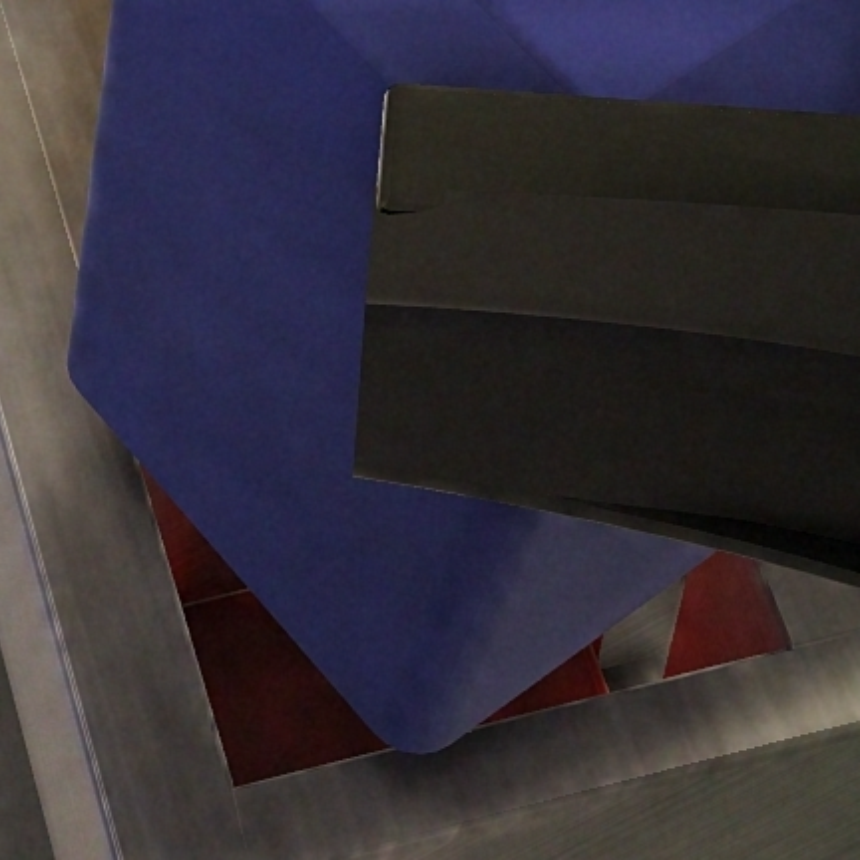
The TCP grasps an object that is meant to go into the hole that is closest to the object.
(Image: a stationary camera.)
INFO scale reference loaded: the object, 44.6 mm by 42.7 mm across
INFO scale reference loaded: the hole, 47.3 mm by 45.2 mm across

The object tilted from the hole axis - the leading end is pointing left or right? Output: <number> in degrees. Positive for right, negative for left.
-7

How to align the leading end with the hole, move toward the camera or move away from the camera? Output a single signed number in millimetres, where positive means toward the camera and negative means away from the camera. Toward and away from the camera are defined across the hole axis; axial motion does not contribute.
-0.3

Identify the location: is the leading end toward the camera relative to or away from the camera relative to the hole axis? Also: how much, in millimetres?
toward, 0.3 mm

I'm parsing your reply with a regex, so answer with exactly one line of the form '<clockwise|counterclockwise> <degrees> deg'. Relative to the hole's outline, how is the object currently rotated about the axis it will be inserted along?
counterclockwise 24 deg

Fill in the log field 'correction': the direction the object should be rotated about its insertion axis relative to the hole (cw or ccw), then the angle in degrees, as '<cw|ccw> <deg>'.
cw 24

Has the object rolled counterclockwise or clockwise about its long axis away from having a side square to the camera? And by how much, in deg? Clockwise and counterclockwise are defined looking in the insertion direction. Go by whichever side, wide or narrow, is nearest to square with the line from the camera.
clockwise, 33°

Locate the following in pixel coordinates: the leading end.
(428, 420)

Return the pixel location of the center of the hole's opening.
(424, 461)

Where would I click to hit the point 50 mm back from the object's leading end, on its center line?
(553, 45)

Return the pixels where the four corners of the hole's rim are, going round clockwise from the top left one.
(87, 288), (599, 166), (790, 648), (231, 787)

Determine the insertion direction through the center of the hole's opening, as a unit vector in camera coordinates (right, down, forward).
[0.06, 0.49, 0.87]

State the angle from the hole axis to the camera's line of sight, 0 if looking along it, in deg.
29°

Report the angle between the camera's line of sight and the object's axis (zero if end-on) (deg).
31°

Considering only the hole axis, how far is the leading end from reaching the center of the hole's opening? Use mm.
7.2 mm

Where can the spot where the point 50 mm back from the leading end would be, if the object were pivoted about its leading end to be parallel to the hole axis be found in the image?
(455, 42)

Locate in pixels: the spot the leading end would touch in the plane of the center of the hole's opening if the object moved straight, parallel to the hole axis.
(425, 464)
